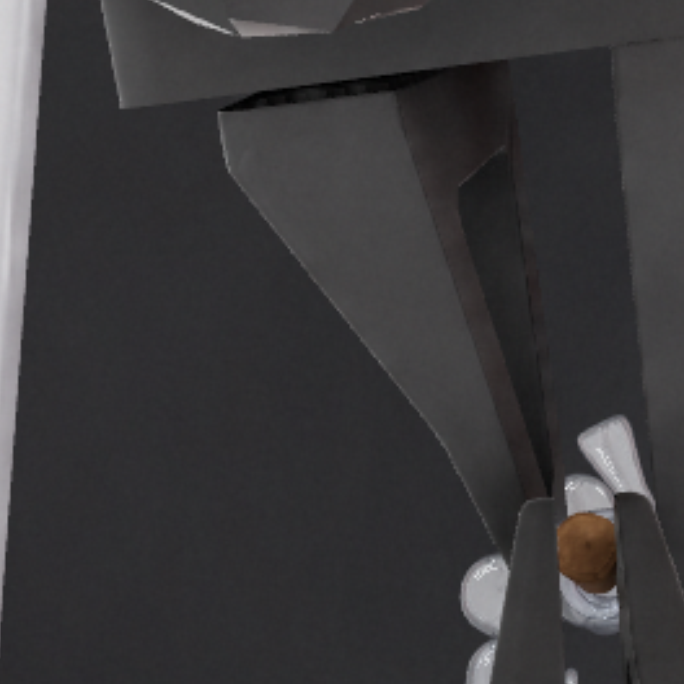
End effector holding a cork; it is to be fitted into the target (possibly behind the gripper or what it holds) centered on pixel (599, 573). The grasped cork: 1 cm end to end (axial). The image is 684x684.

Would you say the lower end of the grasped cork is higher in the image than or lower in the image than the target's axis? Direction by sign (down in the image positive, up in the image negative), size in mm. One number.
-0.3
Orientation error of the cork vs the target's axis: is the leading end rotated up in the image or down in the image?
Down
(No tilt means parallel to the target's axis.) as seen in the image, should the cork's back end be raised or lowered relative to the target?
it should be lowered.
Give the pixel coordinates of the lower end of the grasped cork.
(599, 572)
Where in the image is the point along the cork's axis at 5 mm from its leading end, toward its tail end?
(591, 559)
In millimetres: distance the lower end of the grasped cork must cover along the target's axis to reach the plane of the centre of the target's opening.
Unclear from nearly end-on: probably 0 to 10 mm. A look from the side would settle it.
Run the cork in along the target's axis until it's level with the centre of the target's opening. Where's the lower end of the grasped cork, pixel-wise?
(604, 571)
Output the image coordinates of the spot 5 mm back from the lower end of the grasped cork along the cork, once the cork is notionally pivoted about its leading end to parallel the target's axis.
(593, 574)
